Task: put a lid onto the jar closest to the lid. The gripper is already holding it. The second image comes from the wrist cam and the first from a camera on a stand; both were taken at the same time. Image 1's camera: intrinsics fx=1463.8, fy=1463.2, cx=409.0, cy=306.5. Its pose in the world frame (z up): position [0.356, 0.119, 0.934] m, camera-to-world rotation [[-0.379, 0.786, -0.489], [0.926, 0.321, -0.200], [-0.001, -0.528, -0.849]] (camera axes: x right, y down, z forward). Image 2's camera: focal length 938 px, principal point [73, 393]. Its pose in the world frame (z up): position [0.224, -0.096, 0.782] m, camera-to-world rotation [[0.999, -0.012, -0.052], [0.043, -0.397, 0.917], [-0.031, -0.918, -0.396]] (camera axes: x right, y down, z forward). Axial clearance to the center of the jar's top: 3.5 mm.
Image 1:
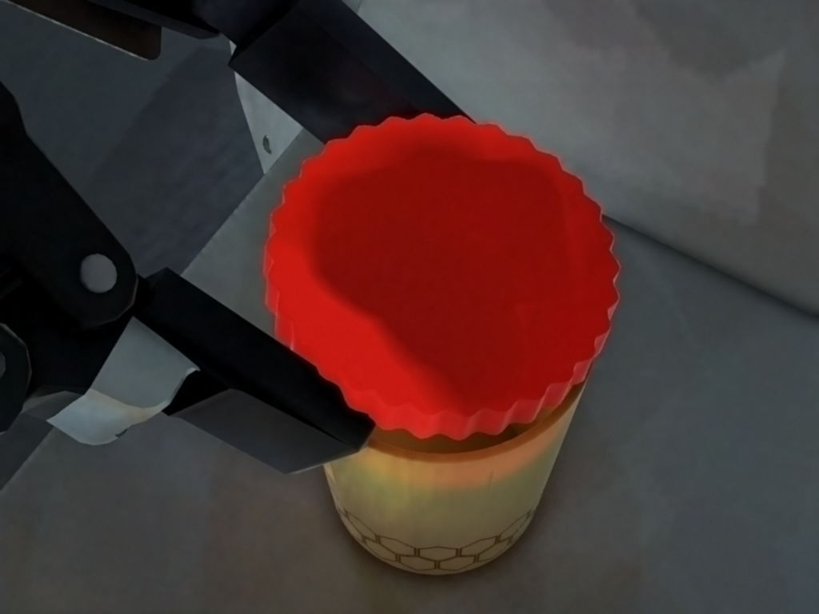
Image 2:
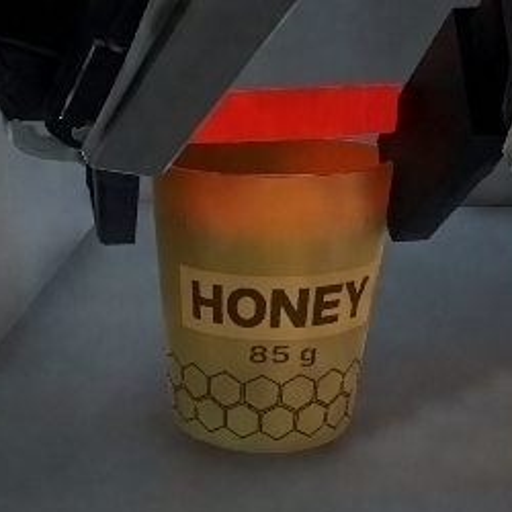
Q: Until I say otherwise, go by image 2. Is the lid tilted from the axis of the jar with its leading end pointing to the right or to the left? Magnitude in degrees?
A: 2° right

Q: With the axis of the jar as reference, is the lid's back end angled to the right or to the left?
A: left

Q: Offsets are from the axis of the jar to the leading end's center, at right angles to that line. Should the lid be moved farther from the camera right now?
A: Yes

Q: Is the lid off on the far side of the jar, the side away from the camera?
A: No

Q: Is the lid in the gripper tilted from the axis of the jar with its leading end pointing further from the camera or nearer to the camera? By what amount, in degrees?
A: 6° nearer
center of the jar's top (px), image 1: [441, 321]
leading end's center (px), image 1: [438, 283]
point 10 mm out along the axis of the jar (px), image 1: [442, 284]
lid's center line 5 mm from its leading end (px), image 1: [442, 265]
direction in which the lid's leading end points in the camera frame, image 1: [-0.11, 0.50, 0.86]
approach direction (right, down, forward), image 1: [0.00, 0.53, 0.85]
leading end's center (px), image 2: [253, 136]
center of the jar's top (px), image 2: [271, 153]
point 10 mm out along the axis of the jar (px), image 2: [274, 97]
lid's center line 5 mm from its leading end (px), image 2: [253, 107]
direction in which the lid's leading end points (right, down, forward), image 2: [0.04, 0.96, 0.29]
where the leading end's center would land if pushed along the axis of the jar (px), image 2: [252, 155]
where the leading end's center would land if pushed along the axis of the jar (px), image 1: [437, 296]

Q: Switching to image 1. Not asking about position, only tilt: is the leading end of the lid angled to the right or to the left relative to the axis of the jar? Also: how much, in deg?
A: 6° left

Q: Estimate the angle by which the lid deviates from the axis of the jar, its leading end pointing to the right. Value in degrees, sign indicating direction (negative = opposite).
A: -6

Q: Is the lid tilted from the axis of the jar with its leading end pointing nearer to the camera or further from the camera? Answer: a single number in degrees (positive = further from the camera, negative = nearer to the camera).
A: +1

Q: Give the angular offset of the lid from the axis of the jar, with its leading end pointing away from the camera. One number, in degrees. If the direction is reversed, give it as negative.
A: +1
